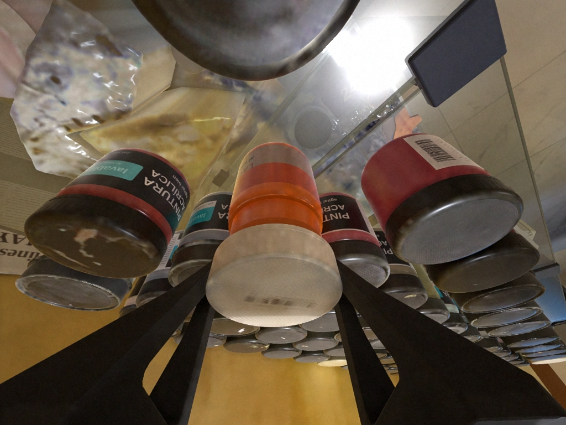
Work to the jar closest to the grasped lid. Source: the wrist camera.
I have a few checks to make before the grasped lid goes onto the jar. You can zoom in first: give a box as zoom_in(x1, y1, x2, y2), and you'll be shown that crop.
zoom_in(180, 150, 380, 350)
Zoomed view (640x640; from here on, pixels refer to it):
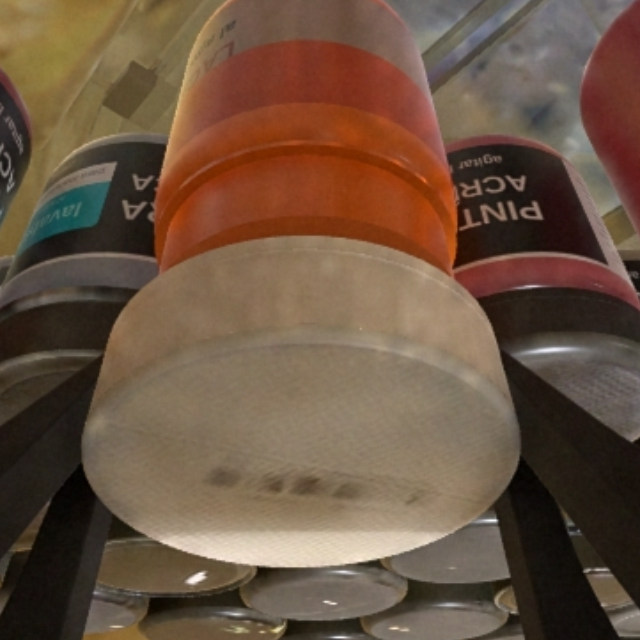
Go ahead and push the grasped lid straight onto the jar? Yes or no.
No. Tilt the grasped lid's back end 6° to the far side, pivoting on its leading end. Move the grasped lid 0.6 mm right. Then push it straight on.
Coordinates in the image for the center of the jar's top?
[307, 321]
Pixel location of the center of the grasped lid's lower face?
[304, 379]
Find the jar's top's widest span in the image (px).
306
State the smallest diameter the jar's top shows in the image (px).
181
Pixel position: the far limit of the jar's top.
[307, 397]
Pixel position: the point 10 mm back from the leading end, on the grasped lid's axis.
[304, 433]
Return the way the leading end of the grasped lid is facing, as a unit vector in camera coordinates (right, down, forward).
[-0.03, -0.62, 0.78]
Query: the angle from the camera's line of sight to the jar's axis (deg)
55
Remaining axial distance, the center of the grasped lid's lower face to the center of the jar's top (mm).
11.7 mm
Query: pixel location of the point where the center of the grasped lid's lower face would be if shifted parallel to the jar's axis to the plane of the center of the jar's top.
[304, 320]
